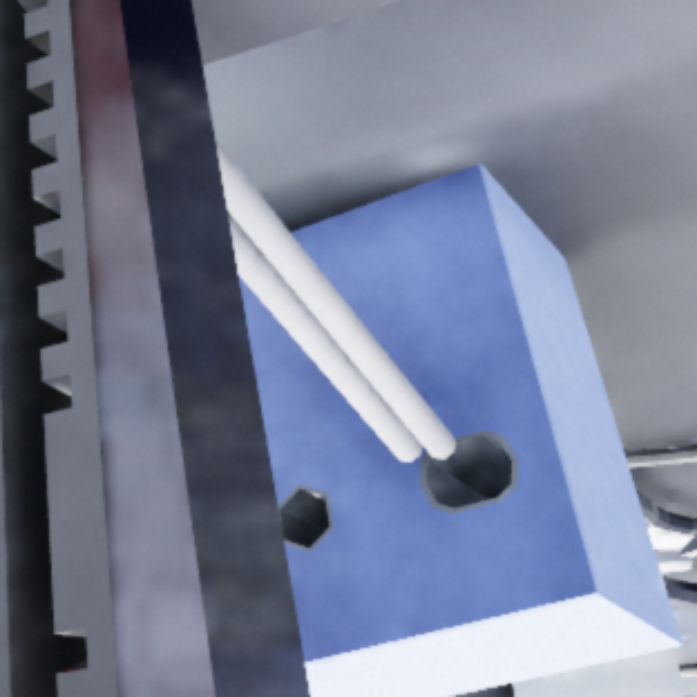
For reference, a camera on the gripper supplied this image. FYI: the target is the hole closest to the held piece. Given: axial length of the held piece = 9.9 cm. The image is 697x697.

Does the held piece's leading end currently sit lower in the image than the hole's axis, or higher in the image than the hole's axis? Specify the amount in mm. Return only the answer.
Higher, 0.7 mm

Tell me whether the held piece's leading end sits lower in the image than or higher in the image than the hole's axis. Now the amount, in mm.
Higher, 0.7 mm

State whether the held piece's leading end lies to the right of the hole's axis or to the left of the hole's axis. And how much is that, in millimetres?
Left, 1.5 mm

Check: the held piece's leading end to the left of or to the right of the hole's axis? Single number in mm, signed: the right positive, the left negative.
-1.5

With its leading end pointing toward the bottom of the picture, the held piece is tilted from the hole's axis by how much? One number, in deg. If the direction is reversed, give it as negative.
14.1

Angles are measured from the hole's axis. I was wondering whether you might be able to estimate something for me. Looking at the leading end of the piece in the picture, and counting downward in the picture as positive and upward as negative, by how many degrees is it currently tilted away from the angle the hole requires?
+14.1°
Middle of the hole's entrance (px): x=468, y=471
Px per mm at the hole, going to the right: 8.9
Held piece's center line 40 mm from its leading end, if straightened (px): x=246, y=331
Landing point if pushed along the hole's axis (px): x=454, y=467
